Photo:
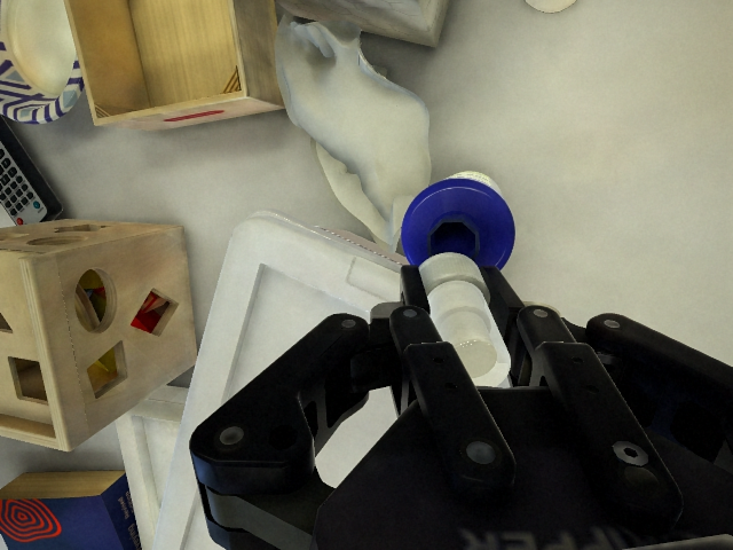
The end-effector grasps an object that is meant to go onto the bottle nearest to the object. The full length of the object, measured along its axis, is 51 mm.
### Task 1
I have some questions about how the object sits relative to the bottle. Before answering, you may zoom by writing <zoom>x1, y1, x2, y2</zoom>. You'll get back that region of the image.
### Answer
<zoom>290, 190, 560, 460</zoom>
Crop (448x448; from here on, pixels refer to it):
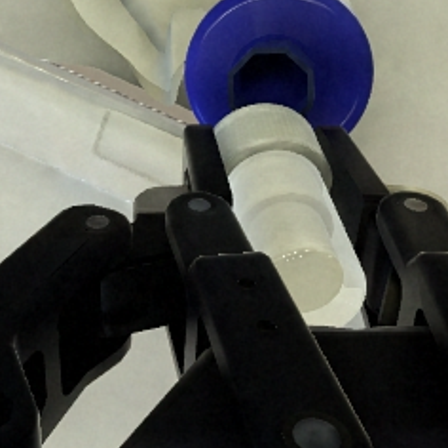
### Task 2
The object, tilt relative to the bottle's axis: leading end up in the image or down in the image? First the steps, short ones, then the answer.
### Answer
Leading end at [259, 154]
50 mm back along its center line: [305, 294]
If it were straight, that would be at [236, 231]
The difference has a component of 62.1 px down in the image
At about 5.16 px/mm, that's 62.1 / 5.16 = 12.0 mm
Its rear end leans asin(12.0 / 50) = 14° that way, so its leading end points up in the image
Answer: up
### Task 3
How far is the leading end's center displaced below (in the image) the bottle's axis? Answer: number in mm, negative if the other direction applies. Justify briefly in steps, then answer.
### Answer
Leading end at [259, 154], bottle at [270, 90]
Gap along the axis ≈ 5.4 mm
Pushed straight on, it lands at [261, 148]
Its miss has a component of 58.9 px down in the image
Scale that way ≈ 3.93 px/mm
Offset = 58.9 / 3.93 = 15.0 mm
Answer: +15.0
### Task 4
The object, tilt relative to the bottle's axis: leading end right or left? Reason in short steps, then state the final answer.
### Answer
Leading end at [259, 154]
50 mm back along its center line: [305, 294]
If it were straight, that would be at [236, 231]
The difference has a component of 72.5 px right
At about 5.72 px/mm, that's 72.5 / 5.72 = 12.7 mm
Its rear end leans asin(12.7 / 50) = 15° that way, so its leading end points left
Answer: left
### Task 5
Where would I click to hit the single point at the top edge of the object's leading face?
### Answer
[265, 102]
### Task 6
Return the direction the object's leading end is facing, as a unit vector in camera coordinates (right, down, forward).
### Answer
[0.00, -0.49, 0.87]
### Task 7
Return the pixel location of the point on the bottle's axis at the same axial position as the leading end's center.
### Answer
[268, 94]
